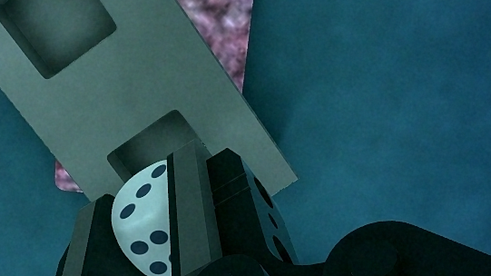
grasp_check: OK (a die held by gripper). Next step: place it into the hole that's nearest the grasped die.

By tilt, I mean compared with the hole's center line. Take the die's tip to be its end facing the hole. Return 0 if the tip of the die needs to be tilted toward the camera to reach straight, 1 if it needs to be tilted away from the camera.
1

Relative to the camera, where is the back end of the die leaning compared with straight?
Away from the camera

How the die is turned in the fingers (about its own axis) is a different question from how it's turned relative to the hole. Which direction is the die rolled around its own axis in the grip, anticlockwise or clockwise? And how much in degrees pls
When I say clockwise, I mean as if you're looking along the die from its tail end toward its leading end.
clockwise, 1.2 degrees

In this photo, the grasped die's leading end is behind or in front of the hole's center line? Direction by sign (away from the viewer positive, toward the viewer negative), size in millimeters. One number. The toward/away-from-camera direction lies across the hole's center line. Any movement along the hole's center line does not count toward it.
-0.3

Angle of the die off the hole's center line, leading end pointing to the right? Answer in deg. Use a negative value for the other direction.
-0.6

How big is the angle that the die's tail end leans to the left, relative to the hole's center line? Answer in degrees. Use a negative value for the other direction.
-0.6

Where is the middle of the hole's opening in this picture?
(165, 166)

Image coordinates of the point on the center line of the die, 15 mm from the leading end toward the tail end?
(168, 237)

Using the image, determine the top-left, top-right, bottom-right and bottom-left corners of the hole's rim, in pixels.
(104, 156), (176, 106), (226, 175), (155, 223)

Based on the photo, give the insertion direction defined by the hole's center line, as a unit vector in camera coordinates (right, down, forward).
[0.01, -0.22, 0.97]

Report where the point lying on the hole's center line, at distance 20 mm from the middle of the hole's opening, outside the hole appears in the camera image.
(167, 196)

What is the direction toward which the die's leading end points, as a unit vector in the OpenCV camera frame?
[-0.01, -0.44, 0.90]

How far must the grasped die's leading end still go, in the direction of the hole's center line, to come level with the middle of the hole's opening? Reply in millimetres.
18.4 mm

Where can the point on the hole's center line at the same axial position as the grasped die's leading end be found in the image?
(167, 194)

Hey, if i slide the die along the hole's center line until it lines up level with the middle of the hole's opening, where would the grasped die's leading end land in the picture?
(164, 165)
